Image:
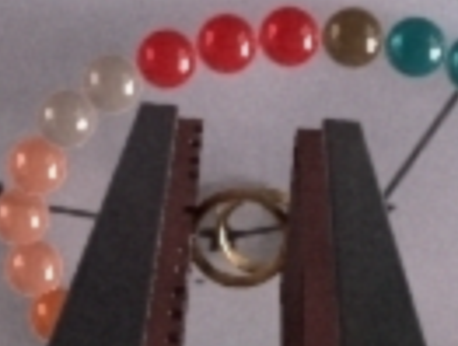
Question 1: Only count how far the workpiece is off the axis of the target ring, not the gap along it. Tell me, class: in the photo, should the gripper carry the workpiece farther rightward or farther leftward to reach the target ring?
It should carry it farther rightward.
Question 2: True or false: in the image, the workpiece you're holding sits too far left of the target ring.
True
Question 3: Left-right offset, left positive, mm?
3.5 mm
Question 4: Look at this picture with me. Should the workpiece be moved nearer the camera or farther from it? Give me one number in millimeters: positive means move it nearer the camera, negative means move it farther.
-9.7 mm
